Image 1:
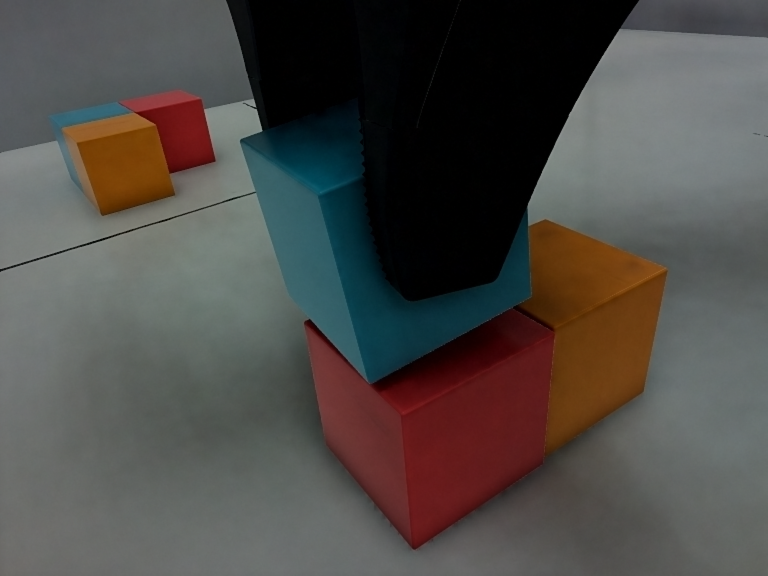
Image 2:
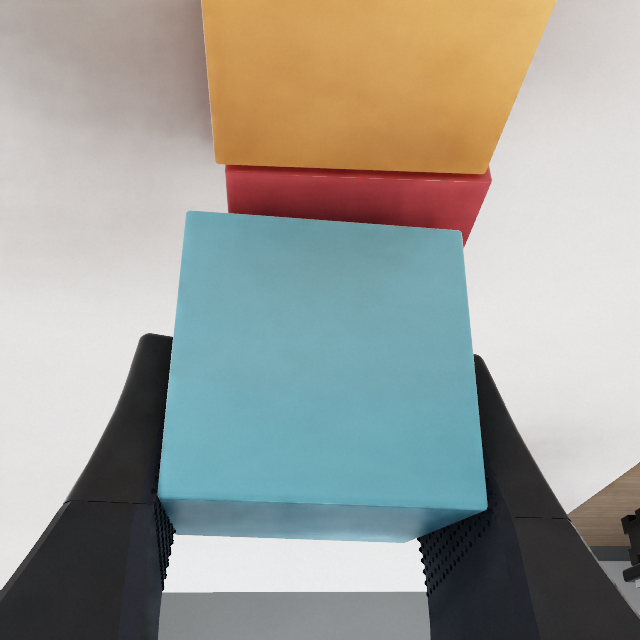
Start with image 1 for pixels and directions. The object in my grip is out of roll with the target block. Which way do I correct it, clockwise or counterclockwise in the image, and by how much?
Counterclockwise, by 4°.
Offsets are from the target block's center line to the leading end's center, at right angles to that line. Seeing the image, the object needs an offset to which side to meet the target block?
The right
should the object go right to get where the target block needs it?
yes
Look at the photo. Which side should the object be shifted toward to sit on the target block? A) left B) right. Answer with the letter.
B
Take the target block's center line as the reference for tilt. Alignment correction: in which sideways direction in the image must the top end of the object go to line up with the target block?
Right
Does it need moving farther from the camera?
No.
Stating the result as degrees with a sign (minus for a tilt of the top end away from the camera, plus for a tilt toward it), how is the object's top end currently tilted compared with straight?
+3°
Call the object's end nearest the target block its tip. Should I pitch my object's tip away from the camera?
No.
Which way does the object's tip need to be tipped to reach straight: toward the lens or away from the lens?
Toward the lens, by 3°.
